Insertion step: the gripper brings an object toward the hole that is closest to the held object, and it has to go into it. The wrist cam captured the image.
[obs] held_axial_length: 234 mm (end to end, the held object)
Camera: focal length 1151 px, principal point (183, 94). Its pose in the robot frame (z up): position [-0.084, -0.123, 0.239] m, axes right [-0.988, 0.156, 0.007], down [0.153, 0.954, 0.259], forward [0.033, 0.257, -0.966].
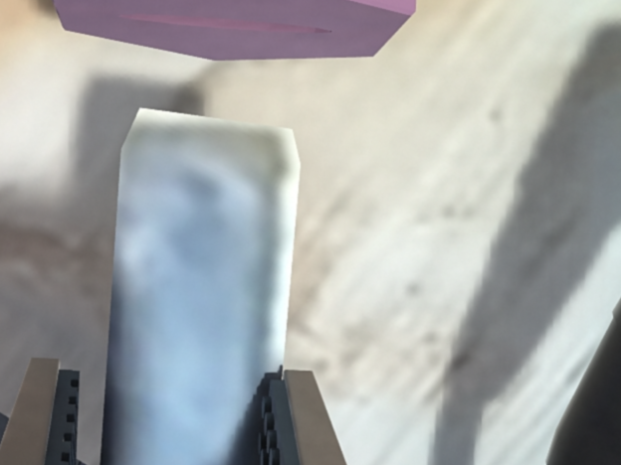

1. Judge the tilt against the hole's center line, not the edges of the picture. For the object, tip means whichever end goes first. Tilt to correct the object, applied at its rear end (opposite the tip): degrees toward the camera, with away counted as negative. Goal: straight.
5°
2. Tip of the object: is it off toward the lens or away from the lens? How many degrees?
Toward the lens, 5°
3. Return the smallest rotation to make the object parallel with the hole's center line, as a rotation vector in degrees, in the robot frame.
[4, -2, 1]
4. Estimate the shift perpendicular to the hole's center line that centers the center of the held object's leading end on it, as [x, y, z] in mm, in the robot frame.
[-0.3, -1.1, 2.4]
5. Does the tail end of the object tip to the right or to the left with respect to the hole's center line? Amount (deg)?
Left, 1 degree
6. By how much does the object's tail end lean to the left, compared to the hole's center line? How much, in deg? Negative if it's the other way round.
1
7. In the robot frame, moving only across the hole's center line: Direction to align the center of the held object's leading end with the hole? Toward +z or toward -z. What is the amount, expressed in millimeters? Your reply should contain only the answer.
+z, 2 mm
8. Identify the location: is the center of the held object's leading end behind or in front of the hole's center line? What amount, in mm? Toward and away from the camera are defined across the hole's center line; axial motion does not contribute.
Behind, 3 mm
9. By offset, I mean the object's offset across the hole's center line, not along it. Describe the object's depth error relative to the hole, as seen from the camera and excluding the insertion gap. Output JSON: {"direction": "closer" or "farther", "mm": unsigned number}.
{"direction": "farther", "mm": 3}
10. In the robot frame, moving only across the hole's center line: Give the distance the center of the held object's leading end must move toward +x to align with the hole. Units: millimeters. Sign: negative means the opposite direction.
0
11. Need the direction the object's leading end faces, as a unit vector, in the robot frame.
[-0.25, -0.91, -0.34]
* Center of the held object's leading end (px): (215, 115)
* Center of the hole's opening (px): (223, 23)
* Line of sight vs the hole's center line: 77 degrees
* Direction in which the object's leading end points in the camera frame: [0.11, -0.99, 0.08]
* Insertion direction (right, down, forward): [0.08, -0.98, 0.16]
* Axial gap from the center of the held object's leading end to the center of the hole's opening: 14 mm
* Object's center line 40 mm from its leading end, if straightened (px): (193, 386)
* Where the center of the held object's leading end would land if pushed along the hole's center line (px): (222, 27)
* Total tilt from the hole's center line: 5 degrees
